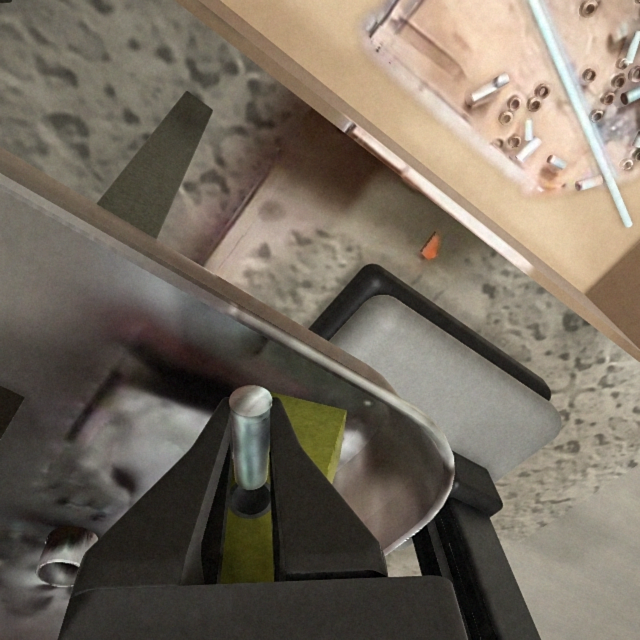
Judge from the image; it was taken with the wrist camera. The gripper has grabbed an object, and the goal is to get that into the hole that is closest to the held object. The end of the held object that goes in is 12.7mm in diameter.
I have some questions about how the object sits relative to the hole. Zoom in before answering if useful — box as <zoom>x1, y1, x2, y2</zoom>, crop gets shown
<zoom>130, 350, 330, 550</zoom>
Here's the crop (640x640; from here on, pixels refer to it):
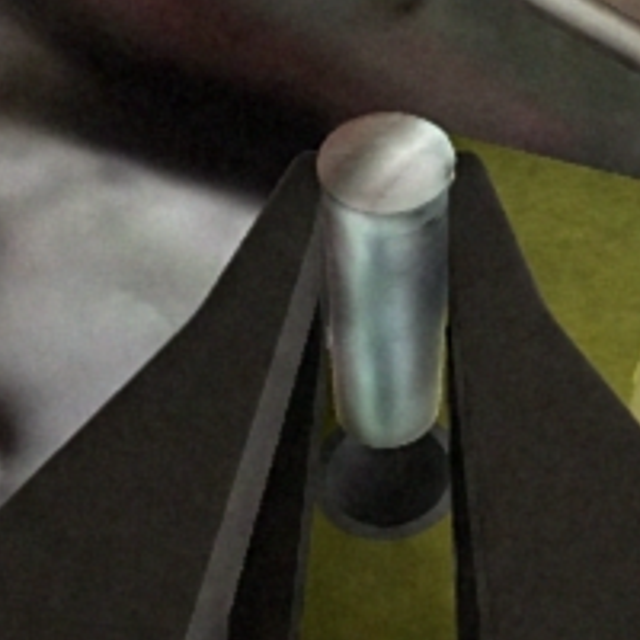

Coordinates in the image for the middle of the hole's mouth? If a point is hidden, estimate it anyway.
[388, 472]

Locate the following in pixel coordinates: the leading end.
[387, 405]

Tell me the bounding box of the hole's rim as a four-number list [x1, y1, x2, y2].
[326, 421, 450, 526]

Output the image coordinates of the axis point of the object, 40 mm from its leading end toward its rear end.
[386, 164]

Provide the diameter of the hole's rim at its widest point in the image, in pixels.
125 px

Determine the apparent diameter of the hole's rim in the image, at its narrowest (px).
104 px

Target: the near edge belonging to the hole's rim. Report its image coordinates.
[388, 526]

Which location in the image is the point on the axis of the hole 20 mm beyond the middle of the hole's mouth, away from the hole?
[389, 356]

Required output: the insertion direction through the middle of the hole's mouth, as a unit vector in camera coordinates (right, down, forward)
[-0.08, 0.83, 0.55]

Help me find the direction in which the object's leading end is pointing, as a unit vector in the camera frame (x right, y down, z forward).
[-0.08, 0.79, 0.60]

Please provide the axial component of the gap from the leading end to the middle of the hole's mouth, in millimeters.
8 mm

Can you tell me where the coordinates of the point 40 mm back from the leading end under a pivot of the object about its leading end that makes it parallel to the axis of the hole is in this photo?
[388, 145]

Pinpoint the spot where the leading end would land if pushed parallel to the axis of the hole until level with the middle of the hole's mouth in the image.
[387, 448]

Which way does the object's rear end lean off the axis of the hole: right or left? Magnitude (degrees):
0 degrees

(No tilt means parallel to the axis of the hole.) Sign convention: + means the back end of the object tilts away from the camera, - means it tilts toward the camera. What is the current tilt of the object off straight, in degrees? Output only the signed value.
-4

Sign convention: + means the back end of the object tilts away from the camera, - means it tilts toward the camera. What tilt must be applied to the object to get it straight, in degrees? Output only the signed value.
+4

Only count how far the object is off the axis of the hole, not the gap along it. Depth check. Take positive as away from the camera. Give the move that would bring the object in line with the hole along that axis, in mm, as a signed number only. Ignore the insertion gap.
-3

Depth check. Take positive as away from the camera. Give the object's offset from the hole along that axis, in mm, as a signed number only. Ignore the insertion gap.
+3
